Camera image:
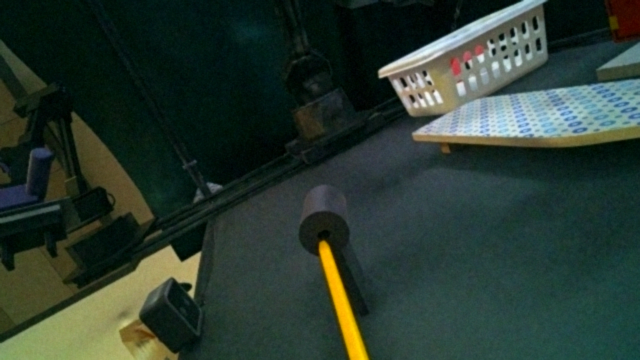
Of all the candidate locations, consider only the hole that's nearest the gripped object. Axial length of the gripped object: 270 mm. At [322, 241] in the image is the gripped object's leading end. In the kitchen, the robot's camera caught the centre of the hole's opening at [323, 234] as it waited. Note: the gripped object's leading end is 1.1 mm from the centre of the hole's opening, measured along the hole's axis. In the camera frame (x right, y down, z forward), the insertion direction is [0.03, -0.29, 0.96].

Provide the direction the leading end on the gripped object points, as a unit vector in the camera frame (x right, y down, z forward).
[-0.14, -0.30, 0.94]
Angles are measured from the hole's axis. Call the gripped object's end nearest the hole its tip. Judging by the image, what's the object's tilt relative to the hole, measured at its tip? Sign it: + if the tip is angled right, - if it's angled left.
-10°
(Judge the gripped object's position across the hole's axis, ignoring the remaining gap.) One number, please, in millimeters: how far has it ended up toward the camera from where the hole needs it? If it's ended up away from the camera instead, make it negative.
-4 mm
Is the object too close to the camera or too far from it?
Too far
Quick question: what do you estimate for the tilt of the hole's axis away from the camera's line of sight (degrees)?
26
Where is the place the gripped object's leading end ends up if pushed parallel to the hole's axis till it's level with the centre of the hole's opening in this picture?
[322, 240]
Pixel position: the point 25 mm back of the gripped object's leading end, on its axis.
[328, 262]
